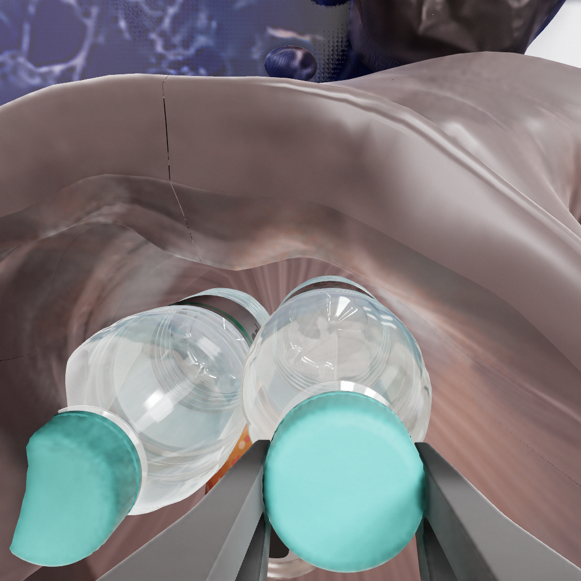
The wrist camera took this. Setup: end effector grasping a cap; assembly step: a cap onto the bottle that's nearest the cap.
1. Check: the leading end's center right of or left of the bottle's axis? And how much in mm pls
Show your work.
Leading end at [341, 463], bottle at [339, 446]
Gap along the axis ≈ 15.2 mm
Pushed straight on, it lands at [339, 438]
Its miss has a component of 0.8 px right
Scale that way ≈ 4.14 px/mm
Offset = 0.8 / 4.14 = 0.2 mm
Answer: Right, 0.2 mm

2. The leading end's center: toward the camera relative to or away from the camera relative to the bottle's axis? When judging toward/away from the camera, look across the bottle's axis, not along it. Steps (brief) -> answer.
Leading end at [341, 463], bottle at [339, 446]
Gap along the axis ≈ 15.2 mm
Pushed straight on, it lands at [339, 438]
Its miss has a component of 8.1 px toward the camera
Scale that way ≈ 4.03 px/mm
Offset = 8.1 / 4.03 = 2.0 mm
Answer: Toward

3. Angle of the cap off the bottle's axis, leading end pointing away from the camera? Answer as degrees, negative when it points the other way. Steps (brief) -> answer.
If it were straight, the cap would be seen about 23° from end-on
It's seen about 18° from end-on
Its back end leans 23 - 18 = 5° toward the camera, so its leading end points away from the camera
Answer: 5

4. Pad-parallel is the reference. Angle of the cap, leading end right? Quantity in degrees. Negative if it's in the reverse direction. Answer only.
0

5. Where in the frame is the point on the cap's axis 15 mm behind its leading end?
[343, 490]

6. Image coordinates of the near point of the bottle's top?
[333, 380]

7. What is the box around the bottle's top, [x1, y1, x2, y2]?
[272, 380, 406, 510]

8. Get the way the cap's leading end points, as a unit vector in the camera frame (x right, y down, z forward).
[0.07, 0.01, 1.00]

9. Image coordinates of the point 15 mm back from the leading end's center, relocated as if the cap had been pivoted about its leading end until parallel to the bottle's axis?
[344, 497]

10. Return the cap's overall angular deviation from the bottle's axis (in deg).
5 degrees
